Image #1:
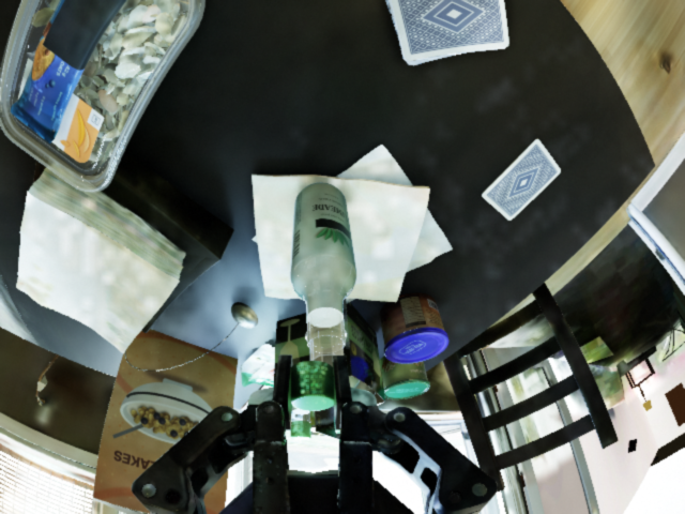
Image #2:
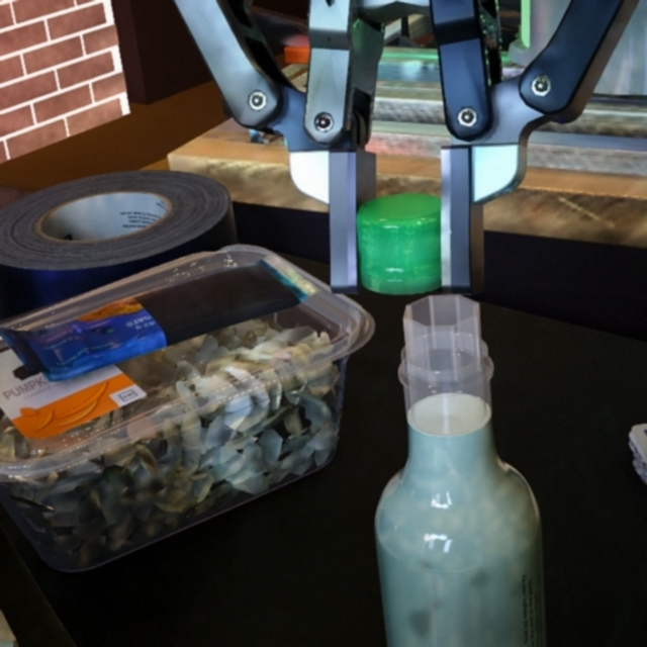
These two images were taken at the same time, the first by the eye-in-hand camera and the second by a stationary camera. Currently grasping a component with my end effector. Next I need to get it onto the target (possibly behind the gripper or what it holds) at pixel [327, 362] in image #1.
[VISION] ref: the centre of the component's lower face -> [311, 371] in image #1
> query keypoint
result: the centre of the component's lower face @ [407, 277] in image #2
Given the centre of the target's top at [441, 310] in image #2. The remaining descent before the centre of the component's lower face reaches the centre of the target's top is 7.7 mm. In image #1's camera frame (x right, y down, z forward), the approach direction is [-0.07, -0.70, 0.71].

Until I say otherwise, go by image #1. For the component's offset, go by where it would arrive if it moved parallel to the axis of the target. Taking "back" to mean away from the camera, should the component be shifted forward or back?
back

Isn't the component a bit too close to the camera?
Yes

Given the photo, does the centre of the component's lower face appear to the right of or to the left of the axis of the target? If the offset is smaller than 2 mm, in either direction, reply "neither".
Left

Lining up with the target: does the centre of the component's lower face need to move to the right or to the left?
Right

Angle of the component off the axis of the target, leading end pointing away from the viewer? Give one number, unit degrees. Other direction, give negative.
4

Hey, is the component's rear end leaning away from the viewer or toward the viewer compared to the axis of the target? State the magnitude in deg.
4° toward

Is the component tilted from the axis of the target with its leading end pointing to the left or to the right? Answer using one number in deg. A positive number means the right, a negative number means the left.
0
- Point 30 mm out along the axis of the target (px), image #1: [330, 410]
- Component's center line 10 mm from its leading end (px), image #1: [312, 387]
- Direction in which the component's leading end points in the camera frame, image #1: [-0.08, -0.65, 0.76]
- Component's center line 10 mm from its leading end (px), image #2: [405, 241]
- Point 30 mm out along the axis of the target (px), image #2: [433, 204]
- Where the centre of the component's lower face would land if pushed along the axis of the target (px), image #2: [409, 303]
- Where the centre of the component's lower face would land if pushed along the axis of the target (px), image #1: [311, 359]
